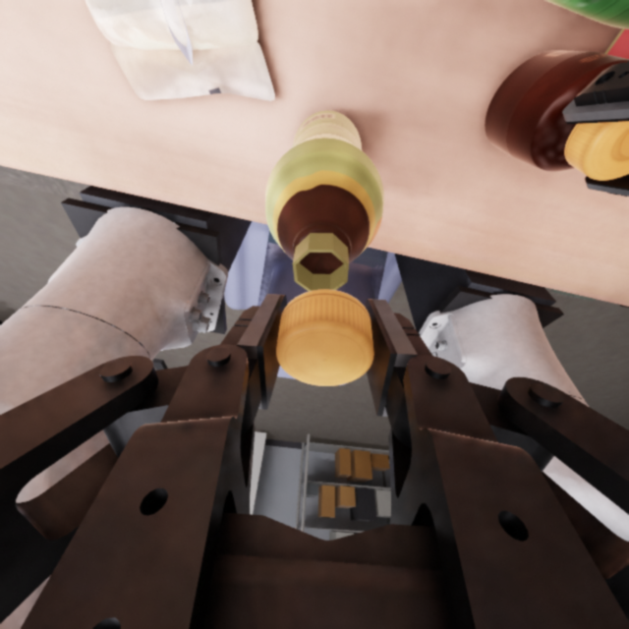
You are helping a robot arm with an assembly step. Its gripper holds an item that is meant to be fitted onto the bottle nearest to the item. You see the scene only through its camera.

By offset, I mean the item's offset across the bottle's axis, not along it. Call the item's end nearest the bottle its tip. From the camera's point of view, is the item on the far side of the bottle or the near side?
The near side
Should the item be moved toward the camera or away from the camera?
away from the camera
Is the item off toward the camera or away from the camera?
toward the camera
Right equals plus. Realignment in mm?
-2.8 mm
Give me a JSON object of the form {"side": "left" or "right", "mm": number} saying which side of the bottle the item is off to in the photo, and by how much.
{"side": "right", "mm": 2.8}
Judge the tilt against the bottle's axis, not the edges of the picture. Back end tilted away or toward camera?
toward
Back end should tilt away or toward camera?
away
